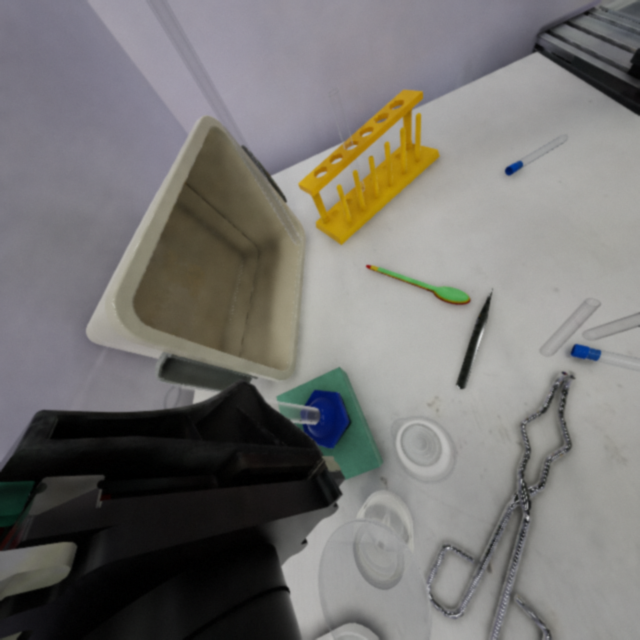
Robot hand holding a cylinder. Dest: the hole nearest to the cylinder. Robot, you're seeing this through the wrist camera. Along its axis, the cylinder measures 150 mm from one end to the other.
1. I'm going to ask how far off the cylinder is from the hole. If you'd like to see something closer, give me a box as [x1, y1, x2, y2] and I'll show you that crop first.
[50, 300, 370, 620]
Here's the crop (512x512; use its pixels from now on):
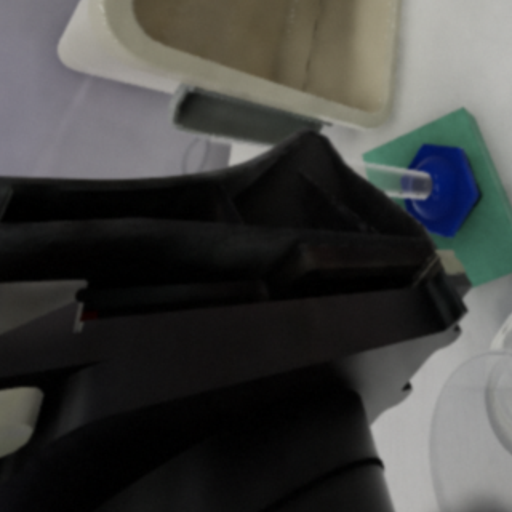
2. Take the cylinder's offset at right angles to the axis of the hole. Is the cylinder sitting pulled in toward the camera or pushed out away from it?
Pulled in toward the camera, 6.3 mm.
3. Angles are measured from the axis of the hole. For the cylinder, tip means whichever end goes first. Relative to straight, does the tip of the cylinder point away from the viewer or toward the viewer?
toward
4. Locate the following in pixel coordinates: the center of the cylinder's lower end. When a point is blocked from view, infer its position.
[439, 187]
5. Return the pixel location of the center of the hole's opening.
[439, 188]
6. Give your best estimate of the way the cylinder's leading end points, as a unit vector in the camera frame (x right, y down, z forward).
[0.58, 0.38, 0.72]
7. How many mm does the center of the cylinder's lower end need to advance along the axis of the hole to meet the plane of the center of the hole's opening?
Hard to tell from this far: roughly 13 to 41 mm. A closer look would settle it.
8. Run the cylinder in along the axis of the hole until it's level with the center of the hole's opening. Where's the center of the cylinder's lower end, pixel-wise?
[448, 188]
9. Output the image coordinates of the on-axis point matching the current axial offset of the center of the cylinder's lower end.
[430, 187]
